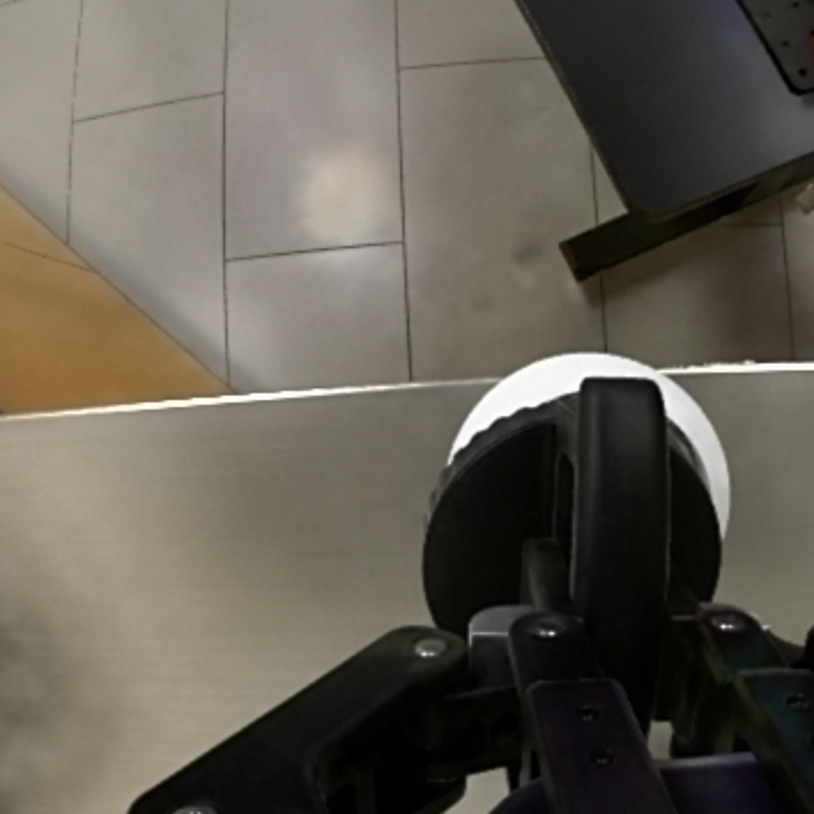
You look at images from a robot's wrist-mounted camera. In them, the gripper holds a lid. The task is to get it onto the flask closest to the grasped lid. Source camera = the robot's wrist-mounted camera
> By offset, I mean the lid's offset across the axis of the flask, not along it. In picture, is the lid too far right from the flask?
No
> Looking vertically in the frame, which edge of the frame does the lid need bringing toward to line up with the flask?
The top edge
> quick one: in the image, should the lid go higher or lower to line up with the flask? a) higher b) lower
a
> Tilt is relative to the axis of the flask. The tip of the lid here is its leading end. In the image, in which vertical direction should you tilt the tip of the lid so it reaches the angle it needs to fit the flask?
Down
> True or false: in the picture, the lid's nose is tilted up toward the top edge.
True
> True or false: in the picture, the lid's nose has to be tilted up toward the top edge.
False
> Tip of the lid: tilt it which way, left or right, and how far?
7° to the right
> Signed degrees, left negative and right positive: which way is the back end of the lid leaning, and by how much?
+7°
